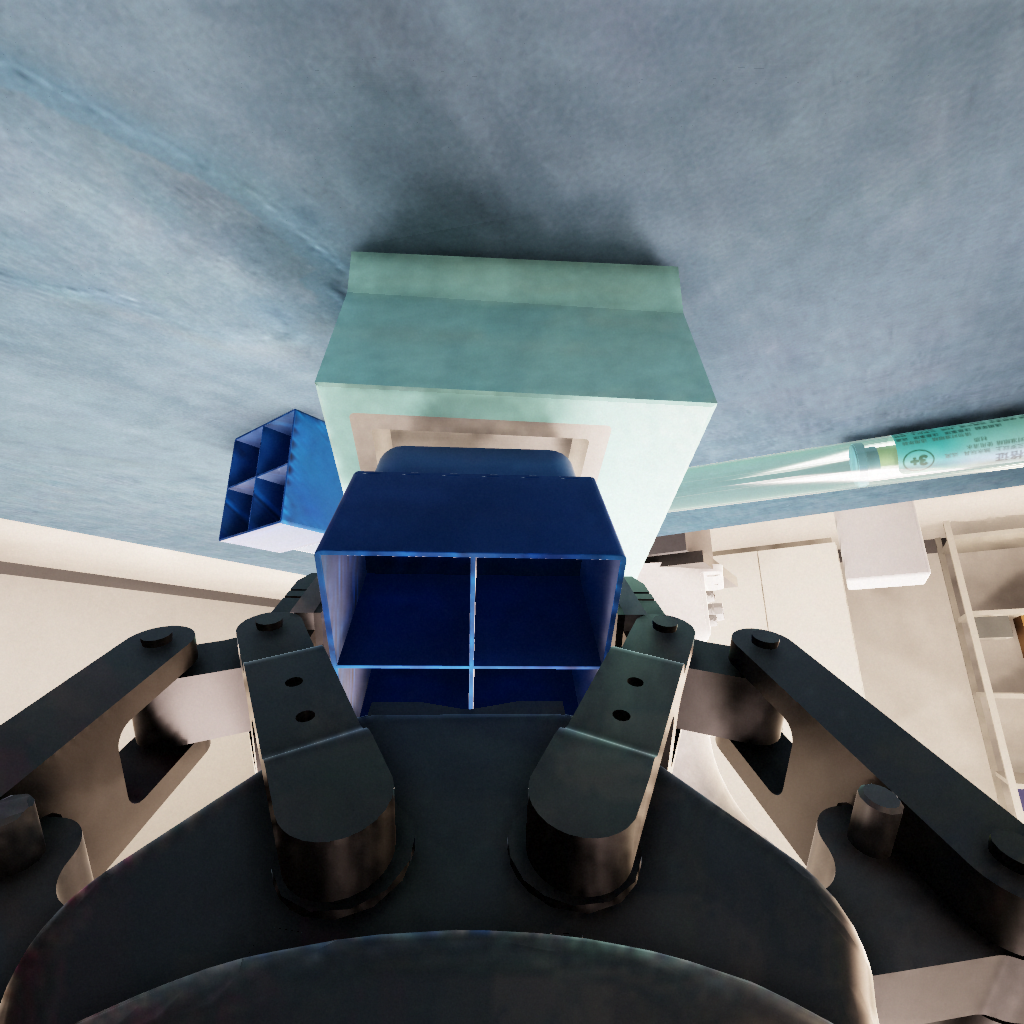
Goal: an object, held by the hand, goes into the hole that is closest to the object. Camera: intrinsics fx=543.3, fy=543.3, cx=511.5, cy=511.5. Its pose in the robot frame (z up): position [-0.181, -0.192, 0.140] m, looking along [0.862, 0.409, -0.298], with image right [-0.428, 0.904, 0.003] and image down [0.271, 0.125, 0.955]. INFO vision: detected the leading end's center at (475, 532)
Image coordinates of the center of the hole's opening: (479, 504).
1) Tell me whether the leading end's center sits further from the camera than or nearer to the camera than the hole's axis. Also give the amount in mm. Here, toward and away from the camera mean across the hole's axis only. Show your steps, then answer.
Leading end at (475, 532), hole at (479, 504)
Gap along the axis ≈ 14.9 mm
Pushed straight in, it lands at (477, 498)
Its miss has a component of 5.9 px nearer to the camera
Scale that way ≈ 1.87 px/mm
Offset = 5.9 / 1.87 = 3.2 mm
Answer: Nearer, 3.2 mm
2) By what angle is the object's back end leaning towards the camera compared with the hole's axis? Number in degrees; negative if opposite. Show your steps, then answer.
If it were straight, the object would be seen about 53° from end-on
It's seen about 32° from end-on
Its back end leans 53 - 32 = 21° nearer to the camera, so its leading end points further from the camera
Answer: 21
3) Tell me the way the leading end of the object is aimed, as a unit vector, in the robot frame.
[0.64, 0.26, -0.73]
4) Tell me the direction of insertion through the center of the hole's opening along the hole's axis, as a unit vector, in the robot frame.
[0.34, 0.16, -0.93]
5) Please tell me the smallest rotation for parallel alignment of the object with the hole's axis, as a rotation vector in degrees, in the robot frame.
[-7, 20, 1]
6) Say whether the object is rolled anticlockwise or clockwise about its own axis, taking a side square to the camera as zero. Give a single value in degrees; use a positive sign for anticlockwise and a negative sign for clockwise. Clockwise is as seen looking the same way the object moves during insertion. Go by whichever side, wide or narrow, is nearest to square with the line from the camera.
1
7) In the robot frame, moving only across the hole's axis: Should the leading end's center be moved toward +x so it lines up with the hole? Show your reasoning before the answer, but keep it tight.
Move to the right ≈ 0.8 mm, along [-0.36, 0.93, 0.03]
Move further from the camera ≈ 3.2 mm, along [0.87, 0.32, 0.37]
x: 0.8 × -0.36 + 3.2 × 0.87 = 2.5 mm
Answer: Yes
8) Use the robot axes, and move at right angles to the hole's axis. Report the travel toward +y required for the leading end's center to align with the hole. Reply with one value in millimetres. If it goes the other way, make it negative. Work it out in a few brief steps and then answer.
Move to the right ≈ 0.8 mm, along [-0.36, 0.93, 0.03]
Move further from the camera ≈ 3.2 mm, along [0.87, 0.32, 0.37]
y: 0.8 × 0.93 + 3.2 × 0.32 = 1.8 mm
Answer: 1.8
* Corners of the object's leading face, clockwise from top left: (375, 444), (576, 450), (558, 606), (388, 604)
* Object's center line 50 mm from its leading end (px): (472, 639)
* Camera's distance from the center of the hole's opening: 19.0 cm
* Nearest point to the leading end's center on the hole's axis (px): (477, 538)
